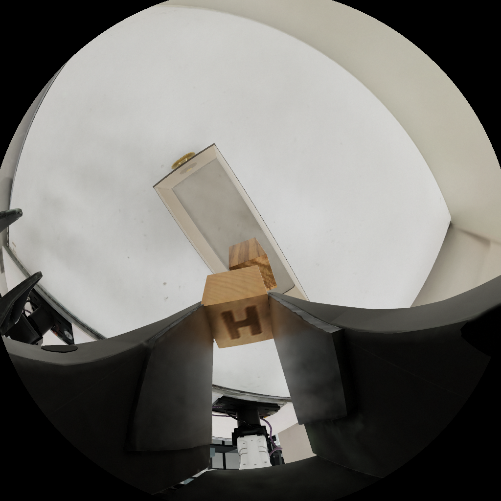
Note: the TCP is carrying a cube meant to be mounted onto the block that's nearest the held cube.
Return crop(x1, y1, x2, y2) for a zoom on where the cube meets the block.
crop(180, 210, 320, 350)
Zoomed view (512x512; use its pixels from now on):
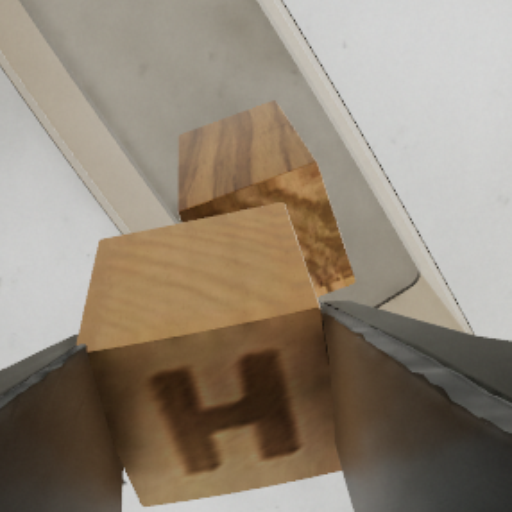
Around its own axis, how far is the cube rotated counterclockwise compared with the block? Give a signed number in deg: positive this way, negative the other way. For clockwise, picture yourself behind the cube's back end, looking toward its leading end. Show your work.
Across its leading end, its midline runs from (123, 314) to (298, 279)
Matched to the block, that would run from (127, 324) to (295, 269)
So it's rolled about 8° clockwise
Answer: -8
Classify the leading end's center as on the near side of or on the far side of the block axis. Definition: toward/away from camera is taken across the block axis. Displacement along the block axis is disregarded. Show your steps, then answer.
Leading end at (210, 298), block at (270, 250)
Gap along the axis ≈ 25.5 mm
Pushed straight on, it lands at (204, 235)
Its miss has a component of 27.1 px to the near side
Scale that way ≈ 4.52 px/mm
Offset = 27.1 / 4.52 = 6.0 mm
Answer: near side
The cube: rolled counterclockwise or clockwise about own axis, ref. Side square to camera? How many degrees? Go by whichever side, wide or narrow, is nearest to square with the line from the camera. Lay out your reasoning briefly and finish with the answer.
Across its leading end, its midline runs from (123, 314) to (298, 279)
Square to the camera, that would run from (120, 304) to (299, 290)
So it's rolled about 8° counterclockwise
Answer: 8° counterclockwise
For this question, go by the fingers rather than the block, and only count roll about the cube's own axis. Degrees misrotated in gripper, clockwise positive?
-6°
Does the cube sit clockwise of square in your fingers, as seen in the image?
No
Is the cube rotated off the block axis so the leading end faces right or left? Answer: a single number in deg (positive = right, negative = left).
1
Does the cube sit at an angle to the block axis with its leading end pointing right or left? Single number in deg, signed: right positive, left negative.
1
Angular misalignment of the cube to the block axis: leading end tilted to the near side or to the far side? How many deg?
4° to the near side
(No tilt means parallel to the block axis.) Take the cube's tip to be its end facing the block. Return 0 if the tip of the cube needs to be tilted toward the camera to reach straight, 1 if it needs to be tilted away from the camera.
1
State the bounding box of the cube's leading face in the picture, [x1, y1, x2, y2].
[98, 199, 310, 380]
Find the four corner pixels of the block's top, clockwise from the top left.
(176, 211), (317, 160), (357, 283), (227, 330)
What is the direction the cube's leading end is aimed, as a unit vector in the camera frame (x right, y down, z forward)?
[-0.11, -0.34, 0.93]
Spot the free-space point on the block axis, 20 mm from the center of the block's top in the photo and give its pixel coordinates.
(285, 297)
